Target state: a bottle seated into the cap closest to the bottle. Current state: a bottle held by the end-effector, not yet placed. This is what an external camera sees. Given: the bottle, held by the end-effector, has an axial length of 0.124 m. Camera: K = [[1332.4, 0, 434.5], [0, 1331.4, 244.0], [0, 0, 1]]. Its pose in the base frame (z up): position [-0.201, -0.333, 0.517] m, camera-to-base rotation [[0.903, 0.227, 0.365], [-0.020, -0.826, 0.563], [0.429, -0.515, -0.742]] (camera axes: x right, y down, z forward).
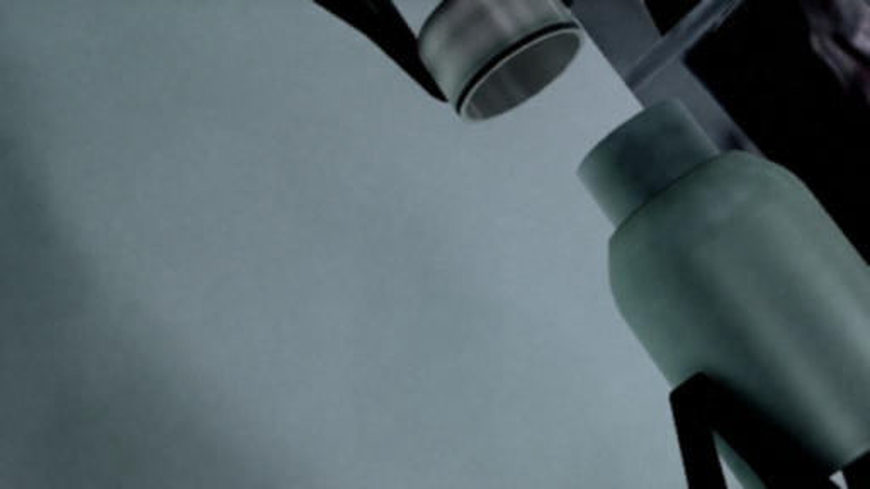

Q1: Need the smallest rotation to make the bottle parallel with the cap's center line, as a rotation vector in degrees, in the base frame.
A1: [1, 1, 0]
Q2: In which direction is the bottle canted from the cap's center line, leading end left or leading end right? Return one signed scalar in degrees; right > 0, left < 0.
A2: -1
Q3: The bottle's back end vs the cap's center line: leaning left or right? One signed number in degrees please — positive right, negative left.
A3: 1
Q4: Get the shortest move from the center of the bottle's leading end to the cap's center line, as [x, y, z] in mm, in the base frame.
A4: [-7.7, -5.2, -14.7]
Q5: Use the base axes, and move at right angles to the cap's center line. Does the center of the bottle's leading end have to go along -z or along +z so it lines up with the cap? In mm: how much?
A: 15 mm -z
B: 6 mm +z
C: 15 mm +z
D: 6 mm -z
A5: A
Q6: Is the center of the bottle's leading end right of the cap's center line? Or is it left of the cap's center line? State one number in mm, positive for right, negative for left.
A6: 17
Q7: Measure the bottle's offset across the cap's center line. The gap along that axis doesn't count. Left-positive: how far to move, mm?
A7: 17 mm
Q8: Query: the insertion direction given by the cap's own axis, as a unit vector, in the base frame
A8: [-0.56, 0.83, 0.00]
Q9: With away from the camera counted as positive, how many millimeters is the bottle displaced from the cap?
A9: -3 mm
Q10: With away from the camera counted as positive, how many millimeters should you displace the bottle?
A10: 3 mm
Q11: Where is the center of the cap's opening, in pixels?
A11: [522, 77]
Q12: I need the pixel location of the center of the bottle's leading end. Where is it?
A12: [629, 139]
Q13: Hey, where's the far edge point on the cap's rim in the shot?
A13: [536, 93]
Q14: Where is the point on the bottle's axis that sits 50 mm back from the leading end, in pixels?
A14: [718, 259]
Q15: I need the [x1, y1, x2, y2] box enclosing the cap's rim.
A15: [465, 32, 580, 119]
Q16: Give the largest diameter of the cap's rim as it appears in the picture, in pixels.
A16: 137 px
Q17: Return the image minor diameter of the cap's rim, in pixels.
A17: 44 px
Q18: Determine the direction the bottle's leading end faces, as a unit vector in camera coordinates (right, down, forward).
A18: [-0.54, -0.80, 0.27]
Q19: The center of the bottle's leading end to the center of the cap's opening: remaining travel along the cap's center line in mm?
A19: 40 mm
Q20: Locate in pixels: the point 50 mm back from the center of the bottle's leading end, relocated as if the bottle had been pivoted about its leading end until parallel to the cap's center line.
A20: [715, 261]
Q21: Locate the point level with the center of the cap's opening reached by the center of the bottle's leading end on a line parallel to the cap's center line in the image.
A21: [562, 45]
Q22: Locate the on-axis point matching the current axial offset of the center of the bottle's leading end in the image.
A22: [587, 170]
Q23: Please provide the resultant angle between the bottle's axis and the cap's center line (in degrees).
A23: 1 degree
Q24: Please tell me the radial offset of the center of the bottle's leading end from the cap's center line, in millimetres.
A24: 17 mm
